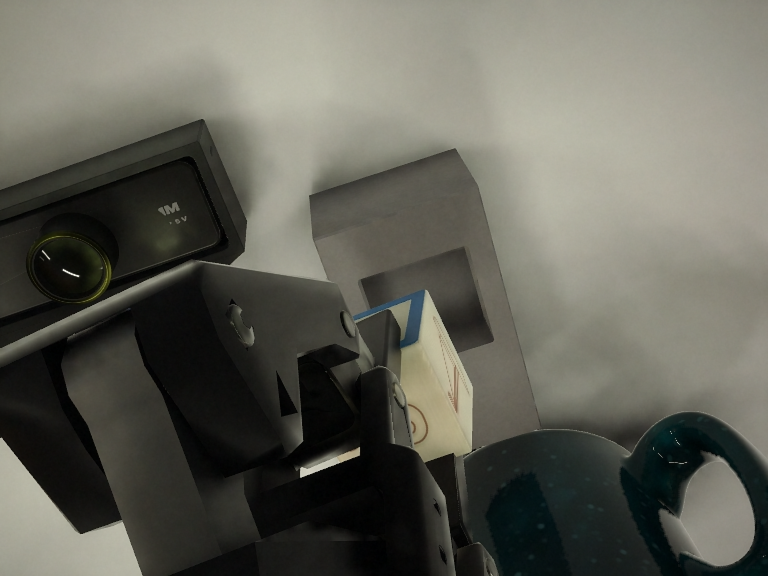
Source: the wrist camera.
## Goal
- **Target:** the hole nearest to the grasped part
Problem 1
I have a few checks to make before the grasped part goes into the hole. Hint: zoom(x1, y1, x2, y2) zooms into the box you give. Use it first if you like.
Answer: zoom(220, 90, 650, 520)
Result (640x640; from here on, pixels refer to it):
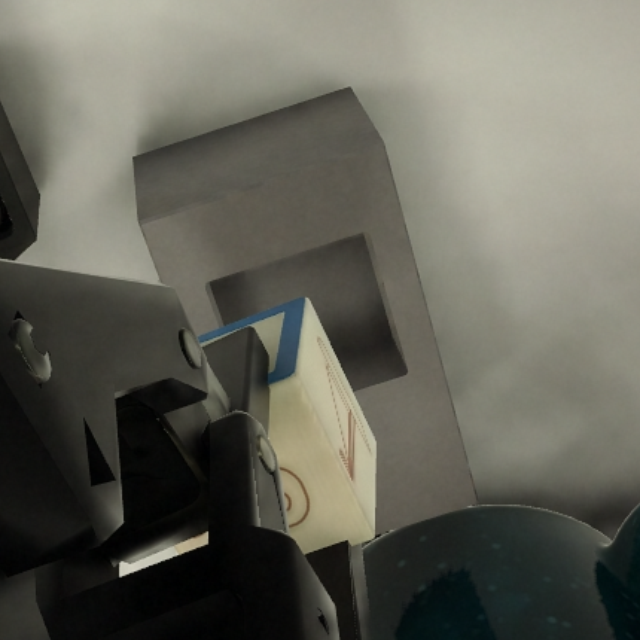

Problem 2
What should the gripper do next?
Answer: Tilt the grasped part's back end 11° right and 6° away from the camera, pivoting on its leading end. Turn it 8° clockwise, as seen from its back end. Shift the grasped part 11 mm right and 5 mm away from the camera. Then slide it straight in.

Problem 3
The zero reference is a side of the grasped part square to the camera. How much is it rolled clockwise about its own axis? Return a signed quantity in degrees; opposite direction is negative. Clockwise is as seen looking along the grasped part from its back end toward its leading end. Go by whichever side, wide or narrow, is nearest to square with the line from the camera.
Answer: -34

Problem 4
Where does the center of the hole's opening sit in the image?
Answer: (309, 330)

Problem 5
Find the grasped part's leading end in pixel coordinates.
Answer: (263, 398)

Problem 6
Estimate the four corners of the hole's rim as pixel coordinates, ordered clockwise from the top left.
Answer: (203, 283), (368, 230), (409, 374), (253, 423)

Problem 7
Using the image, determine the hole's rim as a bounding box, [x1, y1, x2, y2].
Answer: [203, 230, 409, 423]

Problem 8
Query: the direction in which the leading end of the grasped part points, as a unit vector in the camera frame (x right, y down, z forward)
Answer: [0.10, -0.39, 0.92]

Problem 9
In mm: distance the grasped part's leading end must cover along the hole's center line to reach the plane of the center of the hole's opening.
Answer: 27 mm

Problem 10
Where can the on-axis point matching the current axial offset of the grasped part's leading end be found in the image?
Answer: (332, 403)
